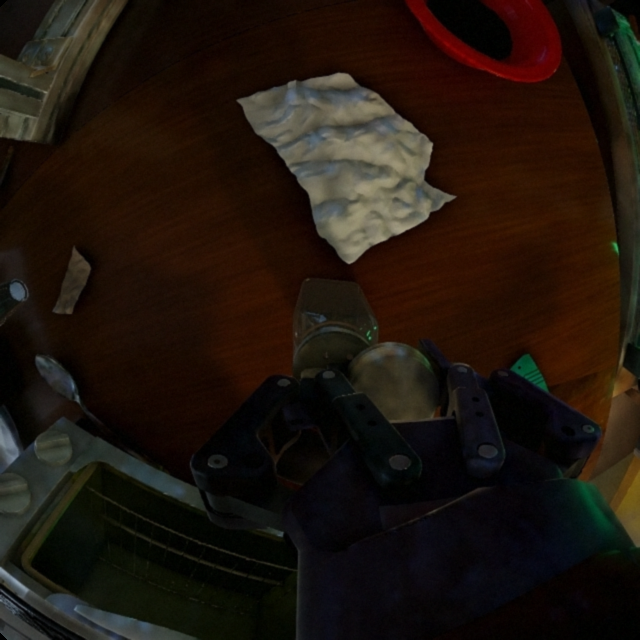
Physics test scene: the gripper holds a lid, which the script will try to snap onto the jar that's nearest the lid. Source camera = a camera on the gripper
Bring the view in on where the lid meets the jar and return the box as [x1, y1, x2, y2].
[250, 260, 520, 530]
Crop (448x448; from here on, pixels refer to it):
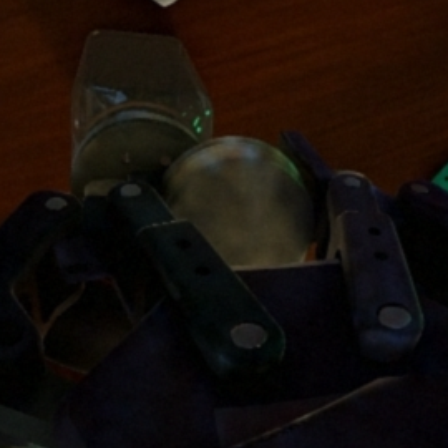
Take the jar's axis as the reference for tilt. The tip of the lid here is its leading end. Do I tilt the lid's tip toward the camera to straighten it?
Yes.
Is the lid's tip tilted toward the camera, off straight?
No.
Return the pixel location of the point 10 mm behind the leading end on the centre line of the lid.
(239, 231)
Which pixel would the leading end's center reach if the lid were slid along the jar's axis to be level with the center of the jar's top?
(230, 209)
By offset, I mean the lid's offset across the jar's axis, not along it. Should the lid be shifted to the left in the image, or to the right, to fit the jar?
It should be shifted to the left.
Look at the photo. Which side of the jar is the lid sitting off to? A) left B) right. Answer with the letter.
B
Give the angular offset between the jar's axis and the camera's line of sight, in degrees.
28
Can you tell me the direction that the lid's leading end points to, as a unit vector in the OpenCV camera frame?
[0.00, -0.26, 0.96]
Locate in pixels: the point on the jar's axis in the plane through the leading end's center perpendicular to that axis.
(144, 196)
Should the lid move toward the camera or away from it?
toward
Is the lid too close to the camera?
No.
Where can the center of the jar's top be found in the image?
(143, 192)
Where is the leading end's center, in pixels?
(231, 214)
